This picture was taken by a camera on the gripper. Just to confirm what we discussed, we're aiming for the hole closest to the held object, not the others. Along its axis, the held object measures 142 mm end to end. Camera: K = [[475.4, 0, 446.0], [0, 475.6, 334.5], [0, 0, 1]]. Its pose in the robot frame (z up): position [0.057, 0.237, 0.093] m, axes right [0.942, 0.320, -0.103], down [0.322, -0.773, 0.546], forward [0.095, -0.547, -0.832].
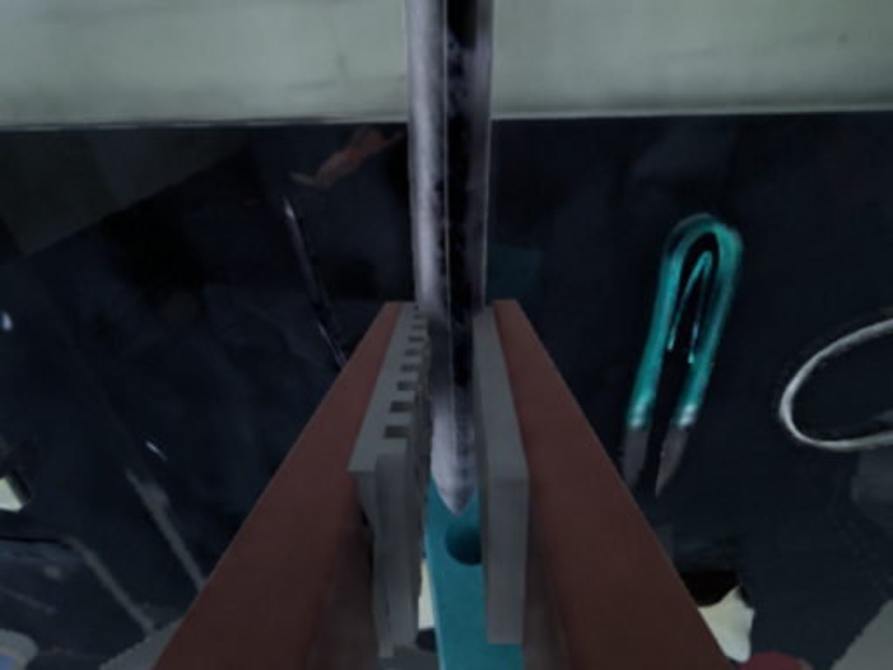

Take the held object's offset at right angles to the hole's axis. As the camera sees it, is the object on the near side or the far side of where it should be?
the far side

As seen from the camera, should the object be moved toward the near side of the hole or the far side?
near

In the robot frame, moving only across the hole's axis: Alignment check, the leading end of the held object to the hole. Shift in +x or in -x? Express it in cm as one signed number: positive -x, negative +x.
-0.23

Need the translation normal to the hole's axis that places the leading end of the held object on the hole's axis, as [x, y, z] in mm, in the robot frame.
[2.3, 0.9, 2.8]

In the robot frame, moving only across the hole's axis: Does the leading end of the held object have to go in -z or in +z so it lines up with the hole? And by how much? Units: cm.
0.28 cm +z
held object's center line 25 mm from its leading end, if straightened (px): [457, 426]
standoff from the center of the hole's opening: 0.49 cm
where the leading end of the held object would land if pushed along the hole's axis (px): [458, 527]

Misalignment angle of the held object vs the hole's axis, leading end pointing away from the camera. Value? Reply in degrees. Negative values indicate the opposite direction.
1.1
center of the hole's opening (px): [469, 539]

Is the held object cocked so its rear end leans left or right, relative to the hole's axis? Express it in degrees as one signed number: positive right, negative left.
-0.7
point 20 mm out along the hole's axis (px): [470, 476]
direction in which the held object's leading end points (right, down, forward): [0.03, 0.83, 0.56]
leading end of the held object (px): [458, 512]

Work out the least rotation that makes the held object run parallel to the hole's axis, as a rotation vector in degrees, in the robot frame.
[-1, 0, -1]
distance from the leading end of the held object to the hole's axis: 0.37 cm
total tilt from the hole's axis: 1.3°
